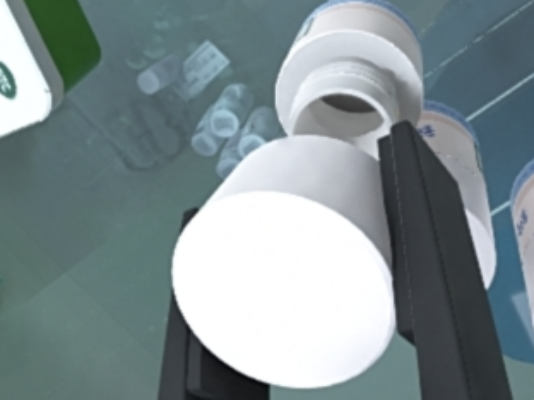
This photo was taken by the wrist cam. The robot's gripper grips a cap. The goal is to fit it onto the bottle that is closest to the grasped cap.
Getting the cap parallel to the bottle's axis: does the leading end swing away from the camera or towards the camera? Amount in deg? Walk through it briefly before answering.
Leading end at (317, 228)
20 mm back along its center line: (289, 280)
If it were straight, that would be at (303, 286)
The difference has a component of 2.5 px towards the camera
At about 4.47 px/mm, that's 2.5 / 4.47 = 0.6 mm
Its rear end leans asin(0.6 / 20) = 2° that way, so its leading end points away from the camera
So: 2° towards
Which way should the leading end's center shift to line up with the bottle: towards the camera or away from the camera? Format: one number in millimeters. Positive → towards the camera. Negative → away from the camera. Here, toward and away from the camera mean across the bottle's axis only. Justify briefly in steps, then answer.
Leading end at (317, 228), bottle at (340, 137)
Gap along the axis ≈ 37.6 mm
Pushed straight on, it lands at (335, 147)
Its miss has a component of 10.5 px away from the camera
Scale that way ≈ 3.7 px/mm
Offset = 10.5 / 3.7 = 2.8 mm
So: 2.8
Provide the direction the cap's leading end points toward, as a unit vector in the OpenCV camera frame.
[0.24, -0.34, 0.91]
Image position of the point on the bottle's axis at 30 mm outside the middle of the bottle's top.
(327, 198)
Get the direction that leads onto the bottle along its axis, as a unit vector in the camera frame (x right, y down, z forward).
[0.12, -0.40, 0.91]
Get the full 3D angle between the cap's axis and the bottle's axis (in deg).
8
